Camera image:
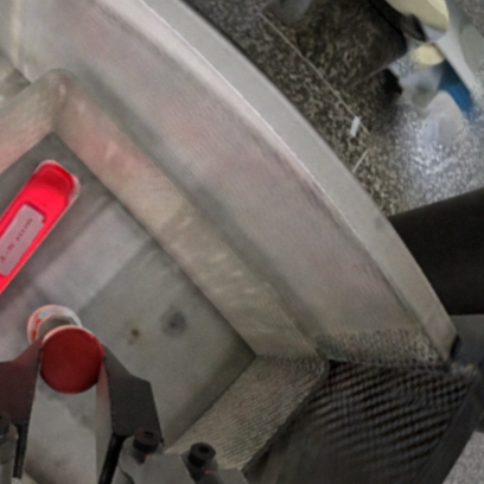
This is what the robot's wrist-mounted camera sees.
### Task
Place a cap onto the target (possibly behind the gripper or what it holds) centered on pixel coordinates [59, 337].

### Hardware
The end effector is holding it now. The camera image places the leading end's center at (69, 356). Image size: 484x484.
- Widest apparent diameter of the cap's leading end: 64 px
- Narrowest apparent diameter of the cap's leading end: 61 px
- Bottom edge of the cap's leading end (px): (69, 386)
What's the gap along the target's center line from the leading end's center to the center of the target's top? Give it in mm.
Can't tell exactly when looking along the axis: probably 0 to 14 mm. A side view would settle it.
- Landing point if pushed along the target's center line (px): (67, 353)
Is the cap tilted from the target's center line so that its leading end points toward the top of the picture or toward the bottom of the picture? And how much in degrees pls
3 deg up
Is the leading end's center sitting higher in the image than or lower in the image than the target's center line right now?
Lower
